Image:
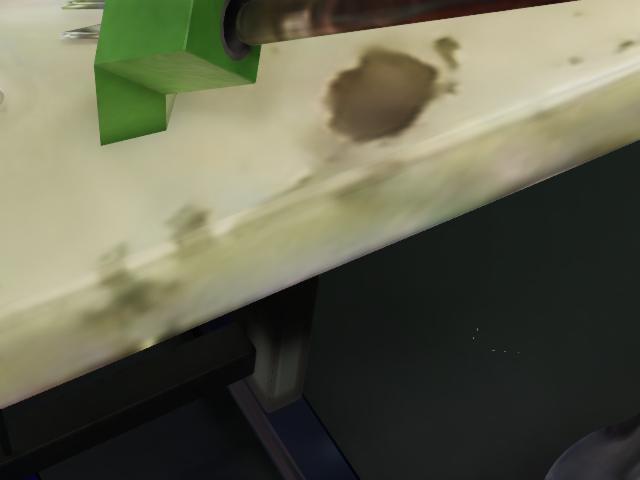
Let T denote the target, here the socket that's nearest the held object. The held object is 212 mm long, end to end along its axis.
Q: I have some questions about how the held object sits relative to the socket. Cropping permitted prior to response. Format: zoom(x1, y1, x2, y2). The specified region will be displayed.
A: zoom(210, 0, 410, 200)
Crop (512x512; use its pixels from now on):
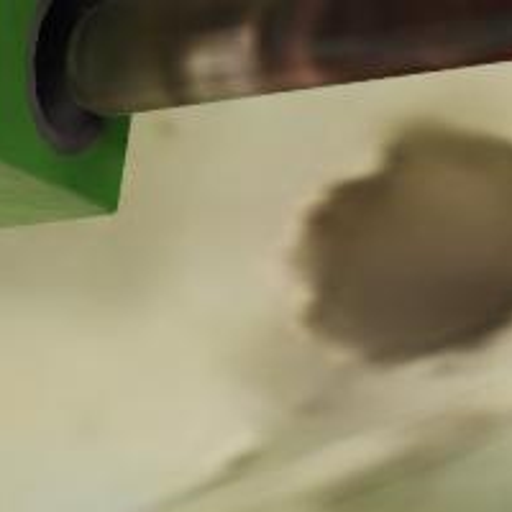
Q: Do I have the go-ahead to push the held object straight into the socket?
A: Not yet. Tilt the held object's tail end 6.0 degrees away from the camera, pivoting on its leading end. Then guide it straight in.
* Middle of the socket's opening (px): (72, 62)
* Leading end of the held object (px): (86, 58)
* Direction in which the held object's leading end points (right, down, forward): [-0.69, -0.04, 0.72]
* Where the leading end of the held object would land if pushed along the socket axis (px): (70, 61)
